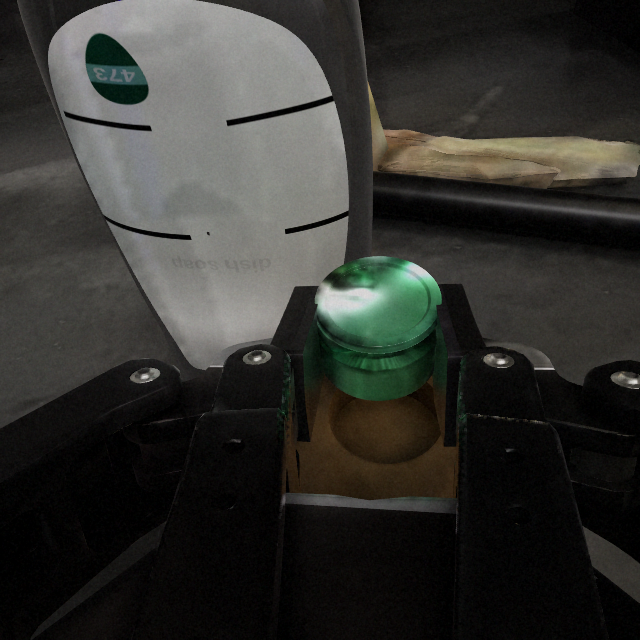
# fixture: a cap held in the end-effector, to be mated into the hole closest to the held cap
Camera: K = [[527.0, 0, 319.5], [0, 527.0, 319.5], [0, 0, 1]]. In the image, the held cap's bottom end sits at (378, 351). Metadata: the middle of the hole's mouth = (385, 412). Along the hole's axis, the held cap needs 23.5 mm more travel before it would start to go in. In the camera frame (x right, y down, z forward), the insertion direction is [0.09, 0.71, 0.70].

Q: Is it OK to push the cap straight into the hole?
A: Not yet. Swing the cap's upper end 3° further from the camera, pivoting on its leading end. Move the cap 1.8 mm to the right and 2.2 mm nearer to the camera. Then slide it straight in.

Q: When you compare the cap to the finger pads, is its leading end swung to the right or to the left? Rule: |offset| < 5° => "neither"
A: neither

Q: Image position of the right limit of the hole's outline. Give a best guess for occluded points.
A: (444, 412)

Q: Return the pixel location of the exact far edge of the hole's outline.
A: (384, 367)

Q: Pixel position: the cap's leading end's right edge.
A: (438, 350)

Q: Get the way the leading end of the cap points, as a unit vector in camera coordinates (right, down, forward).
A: [0.10, 0.67, 0.74]

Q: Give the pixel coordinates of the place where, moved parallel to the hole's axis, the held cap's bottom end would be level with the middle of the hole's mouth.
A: (379, 405)

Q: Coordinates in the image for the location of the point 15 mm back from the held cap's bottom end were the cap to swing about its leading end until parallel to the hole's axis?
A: (377, 309)

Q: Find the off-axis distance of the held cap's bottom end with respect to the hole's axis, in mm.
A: 2.8 mm
